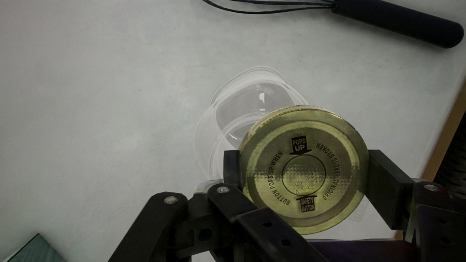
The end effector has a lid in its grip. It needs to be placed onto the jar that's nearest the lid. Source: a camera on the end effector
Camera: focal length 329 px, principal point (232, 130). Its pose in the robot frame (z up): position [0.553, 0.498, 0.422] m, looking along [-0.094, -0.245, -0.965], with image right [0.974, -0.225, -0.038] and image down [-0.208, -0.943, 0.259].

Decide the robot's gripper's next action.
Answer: Swing the lid's tail end 3 degrees left, pivoting on its leading end. Shift the lid 17 mm left. Then guide it straight on.

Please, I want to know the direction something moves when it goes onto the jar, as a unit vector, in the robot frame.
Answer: [0.00, 0.00, -1.00]

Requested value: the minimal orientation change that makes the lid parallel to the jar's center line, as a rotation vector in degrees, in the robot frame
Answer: [0, -3, 0]

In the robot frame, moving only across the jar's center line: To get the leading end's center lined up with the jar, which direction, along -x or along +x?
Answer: -x
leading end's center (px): (298, 167)
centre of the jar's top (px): (265, 172)
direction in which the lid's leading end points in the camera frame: [-0.02, -0.26, 0.97]
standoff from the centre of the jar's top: 4 mm
